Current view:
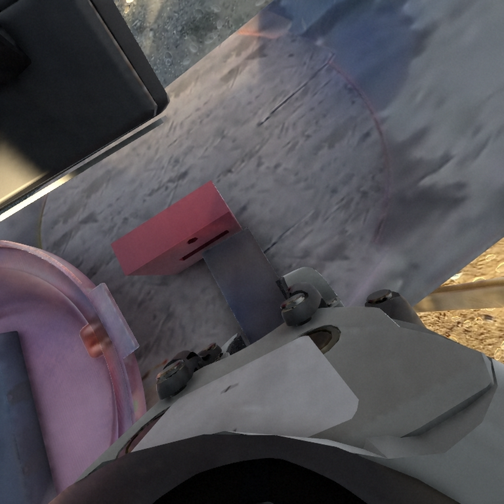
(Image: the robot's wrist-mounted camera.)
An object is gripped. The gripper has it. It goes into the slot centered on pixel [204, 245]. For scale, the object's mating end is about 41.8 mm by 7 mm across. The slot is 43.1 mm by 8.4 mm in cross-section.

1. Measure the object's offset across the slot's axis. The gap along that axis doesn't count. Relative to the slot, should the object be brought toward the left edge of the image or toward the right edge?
It should be brought toward the left edge.
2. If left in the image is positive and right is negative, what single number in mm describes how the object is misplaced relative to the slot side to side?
-16 mm
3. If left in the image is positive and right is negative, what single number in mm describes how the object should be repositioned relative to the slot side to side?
+16 mm
